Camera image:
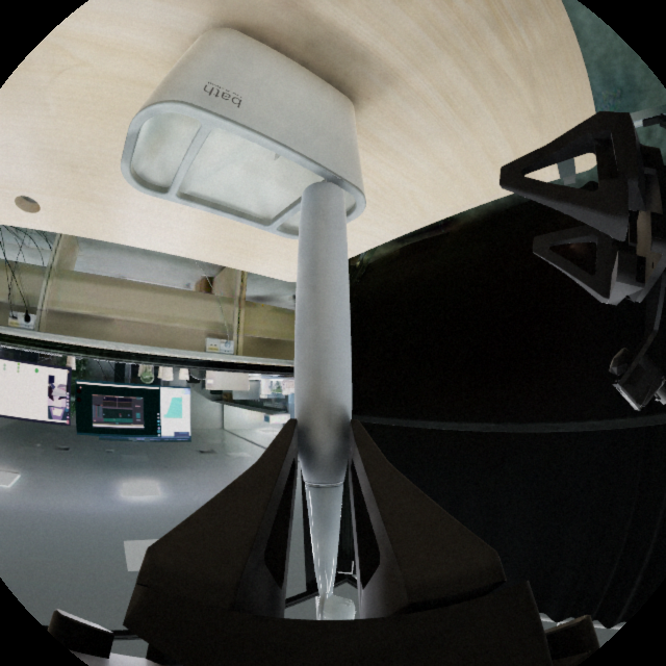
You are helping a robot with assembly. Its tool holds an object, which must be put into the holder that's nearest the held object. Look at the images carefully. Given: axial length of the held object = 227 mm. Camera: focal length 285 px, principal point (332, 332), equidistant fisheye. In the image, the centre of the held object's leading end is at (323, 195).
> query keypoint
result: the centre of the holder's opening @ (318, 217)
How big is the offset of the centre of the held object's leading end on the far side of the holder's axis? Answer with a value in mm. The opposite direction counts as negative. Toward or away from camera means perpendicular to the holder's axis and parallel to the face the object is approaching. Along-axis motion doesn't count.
-31
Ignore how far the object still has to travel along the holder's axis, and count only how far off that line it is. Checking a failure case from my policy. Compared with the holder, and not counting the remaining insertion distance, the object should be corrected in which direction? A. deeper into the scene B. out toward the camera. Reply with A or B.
A
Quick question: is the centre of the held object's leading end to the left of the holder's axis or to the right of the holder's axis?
right
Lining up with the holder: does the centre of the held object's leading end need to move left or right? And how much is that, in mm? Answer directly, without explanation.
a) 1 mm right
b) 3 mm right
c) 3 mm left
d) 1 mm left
c
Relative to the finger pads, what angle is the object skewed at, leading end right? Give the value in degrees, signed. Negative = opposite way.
-1.5
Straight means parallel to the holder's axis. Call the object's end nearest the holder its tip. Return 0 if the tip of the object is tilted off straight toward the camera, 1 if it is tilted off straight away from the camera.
1
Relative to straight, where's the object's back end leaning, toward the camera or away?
It's leaning toward the camera.
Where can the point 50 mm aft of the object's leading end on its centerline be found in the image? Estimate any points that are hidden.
(322, 268)
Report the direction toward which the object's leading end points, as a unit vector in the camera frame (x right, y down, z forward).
[-0.01, -0.95, 0.31]
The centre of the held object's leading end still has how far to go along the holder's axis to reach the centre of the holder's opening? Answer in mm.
5 mm
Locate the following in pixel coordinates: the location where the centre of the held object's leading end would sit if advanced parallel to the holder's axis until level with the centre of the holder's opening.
(323, 189)
